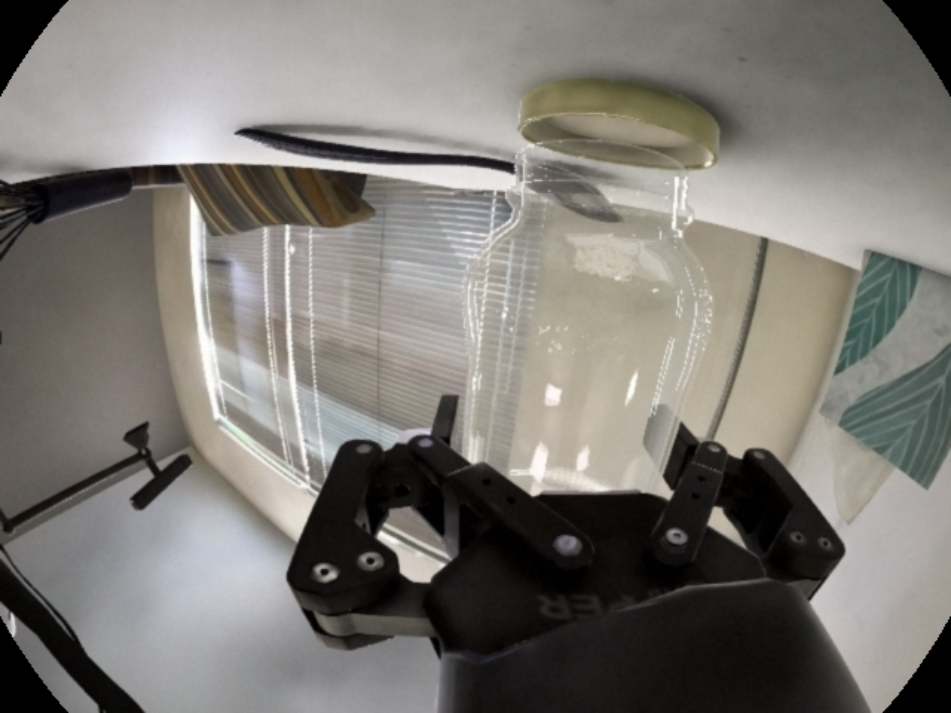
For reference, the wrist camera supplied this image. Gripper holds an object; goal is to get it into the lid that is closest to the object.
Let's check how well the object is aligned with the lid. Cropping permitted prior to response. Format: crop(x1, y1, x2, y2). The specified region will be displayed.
crop(330, 50, 860, 580)
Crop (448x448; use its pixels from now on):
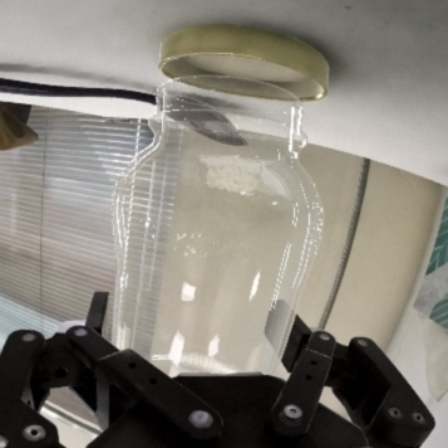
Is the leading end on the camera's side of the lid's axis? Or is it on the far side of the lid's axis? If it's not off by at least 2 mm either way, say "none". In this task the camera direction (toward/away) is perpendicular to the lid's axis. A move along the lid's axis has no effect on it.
far side
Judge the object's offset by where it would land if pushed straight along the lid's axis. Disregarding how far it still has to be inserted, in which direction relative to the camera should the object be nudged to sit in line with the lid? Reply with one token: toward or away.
toward
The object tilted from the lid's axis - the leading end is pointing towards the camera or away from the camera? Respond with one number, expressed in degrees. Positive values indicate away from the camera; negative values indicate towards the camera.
3
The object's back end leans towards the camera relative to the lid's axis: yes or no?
yes
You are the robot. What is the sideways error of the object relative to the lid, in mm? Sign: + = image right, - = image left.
-4.6 mm
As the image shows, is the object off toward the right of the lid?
No
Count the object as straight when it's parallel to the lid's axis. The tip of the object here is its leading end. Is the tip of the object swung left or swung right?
It's swung left.
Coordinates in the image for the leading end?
(230, 95)
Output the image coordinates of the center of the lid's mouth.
(243, 80)
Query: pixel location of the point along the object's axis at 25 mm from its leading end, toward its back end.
(225, 155)
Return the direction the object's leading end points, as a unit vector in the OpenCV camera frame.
[0.07, -0.95, -0.30]
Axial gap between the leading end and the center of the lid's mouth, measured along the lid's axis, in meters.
0.0059 m
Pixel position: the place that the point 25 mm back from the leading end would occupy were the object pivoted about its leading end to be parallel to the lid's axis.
(223, 155)
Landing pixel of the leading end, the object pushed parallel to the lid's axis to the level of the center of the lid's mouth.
(231, 82)
